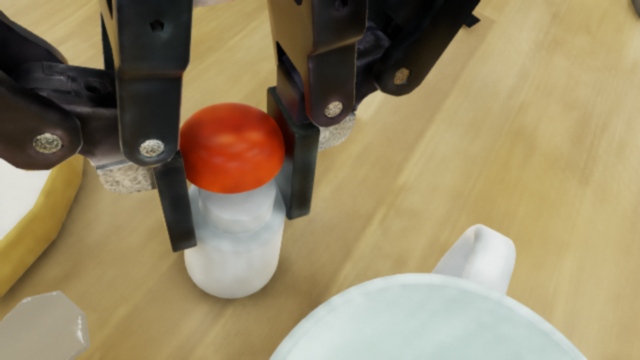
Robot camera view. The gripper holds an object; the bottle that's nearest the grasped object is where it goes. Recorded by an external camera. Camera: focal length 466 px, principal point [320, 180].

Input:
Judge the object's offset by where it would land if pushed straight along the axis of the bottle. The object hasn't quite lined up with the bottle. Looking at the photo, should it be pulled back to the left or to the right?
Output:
It should be pulled back to the right.
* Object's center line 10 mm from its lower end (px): [229, 128]
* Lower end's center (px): [231, 155]

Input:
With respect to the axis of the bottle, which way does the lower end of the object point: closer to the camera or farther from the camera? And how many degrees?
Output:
12° closer

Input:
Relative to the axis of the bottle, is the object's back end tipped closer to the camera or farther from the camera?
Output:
Farther
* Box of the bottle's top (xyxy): [198, 153, 275, 218]
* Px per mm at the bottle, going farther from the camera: 3.0
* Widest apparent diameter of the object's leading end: 108 px
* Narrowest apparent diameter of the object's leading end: 73 px

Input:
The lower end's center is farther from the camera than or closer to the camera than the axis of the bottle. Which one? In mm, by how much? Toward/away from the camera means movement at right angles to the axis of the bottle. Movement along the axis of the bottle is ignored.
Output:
6.0 mm farther
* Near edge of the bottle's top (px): [235, 219]
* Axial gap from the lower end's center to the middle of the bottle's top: 5.7 mm
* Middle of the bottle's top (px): [238, 184]
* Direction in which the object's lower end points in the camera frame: [-0.09, 0.69, 0.72]
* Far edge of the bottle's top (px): [239, 152]
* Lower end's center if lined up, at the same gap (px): [238, 174]
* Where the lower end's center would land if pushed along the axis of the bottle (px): [230, 166]
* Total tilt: 13°
